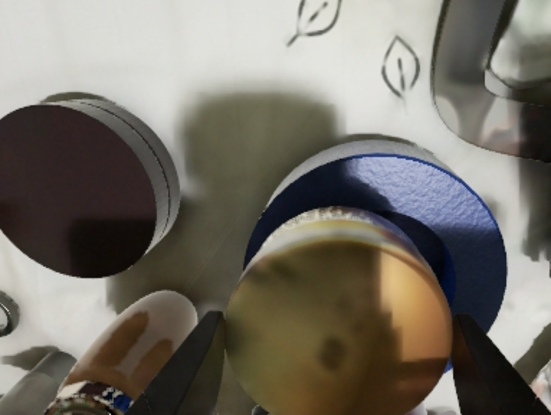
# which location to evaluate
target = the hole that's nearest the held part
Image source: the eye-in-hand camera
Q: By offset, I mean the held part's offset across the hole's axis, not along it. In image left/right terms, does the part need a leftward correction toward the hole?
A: No

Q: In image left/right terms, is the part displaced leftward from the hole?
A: Yes

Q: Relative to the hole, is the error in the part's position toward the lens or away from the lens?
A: Toward the lens

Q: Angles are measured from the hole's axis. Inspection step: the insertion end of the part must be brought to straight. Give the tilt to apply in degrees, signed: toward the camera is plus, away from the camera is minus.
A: 1.8°

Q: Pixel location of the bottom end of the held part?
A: (338,294)

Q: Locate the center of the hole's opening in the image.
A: (373,289)

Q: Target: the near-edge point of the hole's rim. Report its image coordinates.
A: (370,210)

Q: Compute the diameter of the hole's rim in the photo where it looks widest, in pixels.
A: 164 px

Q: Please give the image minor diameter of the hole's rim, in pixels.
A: 147 px

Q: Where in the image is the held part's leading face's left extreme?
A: (250,299)

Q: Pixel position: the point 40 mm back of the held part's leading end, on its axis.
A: (337,348)

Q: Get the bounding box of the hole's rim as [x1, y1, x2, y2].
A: [292, 210, 455, 357]

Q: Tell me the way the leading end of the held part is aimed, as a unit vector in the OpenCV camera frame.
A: [0.02, -0.43, 0.90]

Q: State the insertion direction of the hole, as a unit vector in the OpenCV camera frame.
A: [0.03, -0.46, 0.89]

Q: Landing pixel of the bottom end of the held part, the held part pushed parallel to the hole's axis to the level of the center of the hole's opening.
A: (338,268)

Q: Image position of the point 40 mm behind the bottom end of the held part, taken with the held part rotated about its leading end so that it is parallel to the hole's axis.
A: (336,352)
